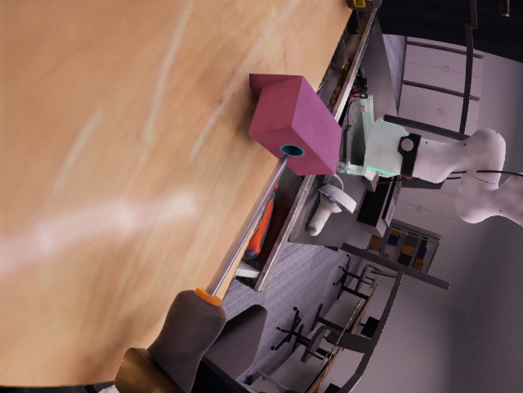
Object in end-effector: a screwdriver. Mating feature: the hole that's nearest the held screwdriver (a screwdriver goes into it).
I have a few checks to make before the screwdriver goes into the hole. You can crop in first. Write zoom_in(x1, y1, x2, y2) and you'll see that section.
zoom_in(230, 140, 330, 240)
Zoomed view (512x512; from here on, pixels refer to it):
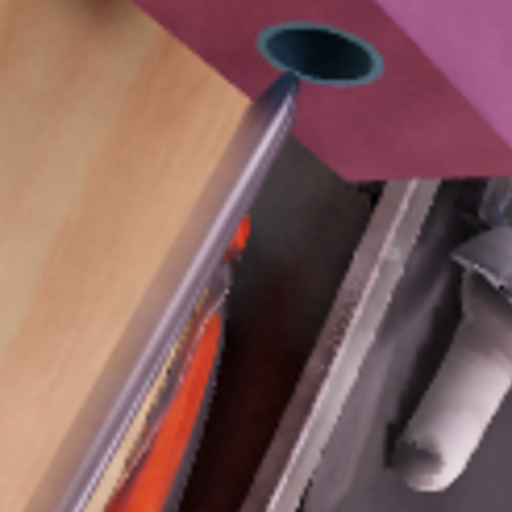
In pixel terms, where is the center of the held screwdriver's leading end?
(292, 76)
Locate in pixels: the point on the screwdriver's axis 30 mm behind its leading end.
(129, 364)
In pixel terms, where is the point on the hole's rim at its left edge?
(266, 42)
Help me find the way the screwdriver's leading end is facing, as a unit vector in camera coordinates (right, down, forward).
[0.48, -0.84, 0.27]
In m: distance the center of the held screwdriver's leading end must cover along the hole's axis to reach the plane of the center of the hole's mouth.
0.0016 m
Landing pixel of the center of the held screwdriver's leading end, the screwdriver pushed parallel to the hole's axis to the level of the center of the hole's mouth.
(296, 61)
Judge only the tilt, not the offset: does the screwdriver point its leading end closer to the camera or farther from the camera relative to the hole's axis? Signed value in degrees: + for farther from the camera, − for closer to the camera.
1
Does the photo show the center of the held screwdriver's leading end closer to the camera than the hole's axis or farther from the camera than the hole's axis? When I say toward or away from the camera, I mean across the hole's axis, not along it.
Farther
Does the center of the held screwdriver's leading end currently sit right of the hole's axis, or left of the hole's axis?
Left
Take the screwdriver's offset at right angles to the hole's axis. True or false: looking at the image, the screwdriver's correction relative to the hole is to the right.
True
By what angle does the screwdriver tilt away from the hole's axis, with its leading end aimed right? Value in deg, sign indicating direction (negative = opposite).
15
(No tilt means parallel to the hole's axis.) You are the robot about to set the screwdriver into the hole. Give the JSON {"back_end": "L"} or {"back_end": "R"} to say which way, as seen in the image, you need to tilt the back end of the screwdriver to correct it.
{"back_end": "R"}
